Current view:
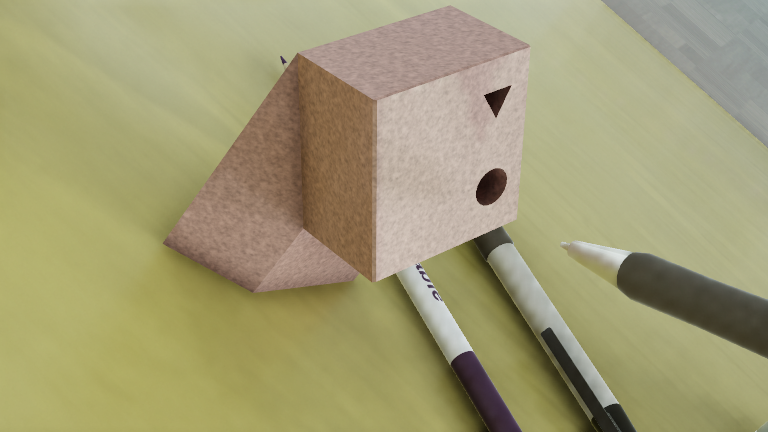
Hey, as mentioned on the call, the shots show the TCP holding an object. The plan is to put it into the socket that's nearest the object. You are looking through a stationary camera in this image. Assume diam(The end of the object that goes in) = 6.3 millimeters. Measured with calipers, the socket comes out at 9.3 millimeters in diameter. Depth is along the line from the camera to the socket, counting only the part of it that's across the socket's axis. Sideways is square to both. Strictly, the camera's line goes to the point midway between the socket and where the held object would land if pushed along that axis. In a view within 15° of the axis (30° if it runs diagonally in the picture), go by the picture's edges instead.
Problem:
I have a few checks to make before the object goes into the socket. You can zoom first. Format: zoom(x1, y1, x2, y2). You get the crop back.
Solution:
zoom(440, 120, 720, 400)
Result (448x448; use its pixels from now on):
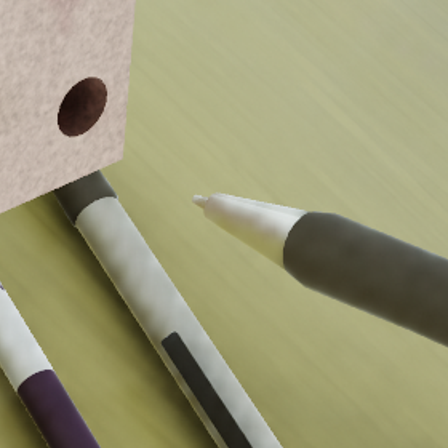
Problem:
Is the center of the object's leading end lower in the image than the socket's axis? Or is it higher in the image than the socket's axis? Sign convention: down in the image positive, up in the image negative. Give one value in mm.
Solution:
2.3
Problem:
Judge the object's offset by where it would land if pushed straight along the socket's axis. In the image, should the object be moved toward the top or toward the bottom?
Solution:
Top
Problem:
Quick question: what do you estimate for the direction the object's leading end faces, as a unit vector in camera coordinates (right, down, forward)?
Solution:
[-0.65, -0.29, 0.70]
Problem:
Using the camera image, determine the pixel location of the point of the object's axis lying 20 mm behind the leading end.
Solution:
(314, 247)
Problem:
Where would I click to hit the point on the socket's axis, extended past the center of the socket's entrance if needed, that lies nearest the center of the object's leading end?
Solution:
(199, 181)
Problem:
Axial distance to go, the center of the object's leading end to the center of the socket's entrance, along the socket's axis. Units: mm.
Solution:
23.4 mm
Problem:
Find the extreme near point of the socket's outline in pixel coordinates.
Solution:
(64, 95)
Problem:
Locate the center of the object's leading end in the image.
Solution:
(195, 199)
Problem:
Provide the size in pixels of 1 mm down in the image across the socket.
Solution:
7.1
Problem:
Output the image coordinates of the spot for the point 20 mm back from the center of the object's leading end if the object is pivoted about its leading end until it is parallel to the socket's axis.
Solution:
(305, 270)
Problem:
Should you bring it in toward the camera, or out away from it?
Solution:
In toward the camera
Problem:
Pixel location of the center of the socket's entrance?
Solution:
(82, 107)
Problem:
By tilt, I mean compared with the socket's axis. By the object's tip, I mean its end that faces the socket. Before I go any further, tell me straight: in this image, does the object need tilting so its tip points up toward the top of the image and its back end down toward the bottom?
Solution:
Yes
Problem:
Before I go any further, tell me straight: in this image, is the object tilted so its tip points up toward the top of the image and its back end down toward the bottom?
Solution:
No
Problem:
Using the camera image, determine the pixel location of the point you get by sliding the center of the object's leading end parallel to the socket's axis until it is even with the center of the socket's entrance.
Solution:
(78, 124)
